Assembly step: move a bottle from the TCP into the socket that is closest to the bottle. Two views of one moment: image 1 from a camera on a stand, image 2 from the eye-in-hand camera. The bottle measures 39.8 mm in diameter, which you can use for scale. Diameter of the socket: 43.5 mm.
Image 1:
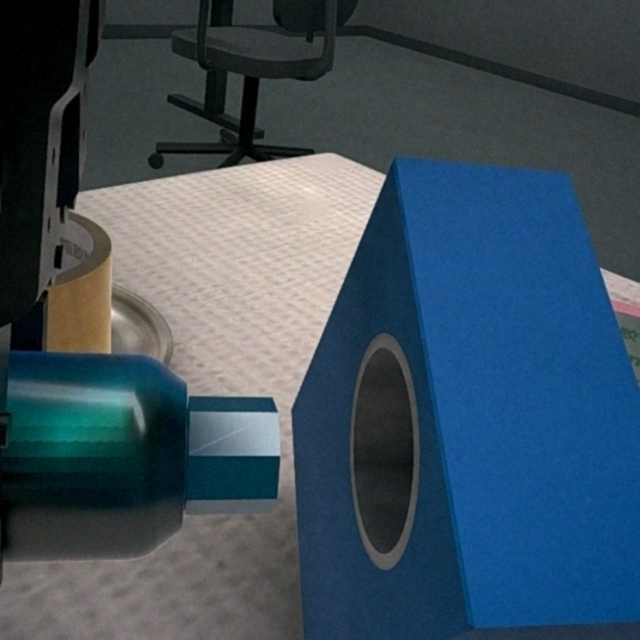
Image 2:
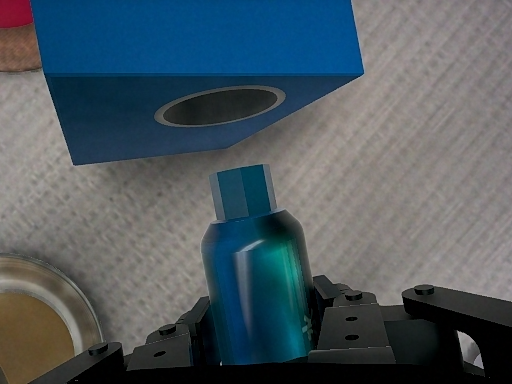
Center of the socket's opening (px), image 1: (379, 448)
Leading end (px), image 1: (271, 454)
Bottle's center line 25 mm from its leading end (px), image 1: (147, 454)
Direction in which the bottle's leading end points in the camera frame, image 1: [0.98, 0.04, 0.21]
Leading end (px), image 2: (239, 169)
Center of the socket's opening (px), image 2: (221, 109)
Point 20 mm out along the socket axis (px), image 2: (231, 161)
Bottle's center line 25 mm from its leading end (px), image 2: (251, 234)
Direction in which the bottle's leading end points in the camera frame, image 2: [-0.18, -0.98, -0.01]
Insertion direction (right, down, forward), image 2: [-0.18, -0.98, 0.00]
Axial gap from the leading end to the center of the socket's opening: 23.7 mm
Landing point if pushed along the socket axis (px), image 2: (227, 108)
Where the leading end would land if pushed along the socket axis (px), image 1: (382, 455)
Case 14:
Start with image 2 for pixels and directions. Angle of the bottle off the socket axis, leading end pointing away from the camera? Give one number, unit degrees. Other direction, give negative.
-1
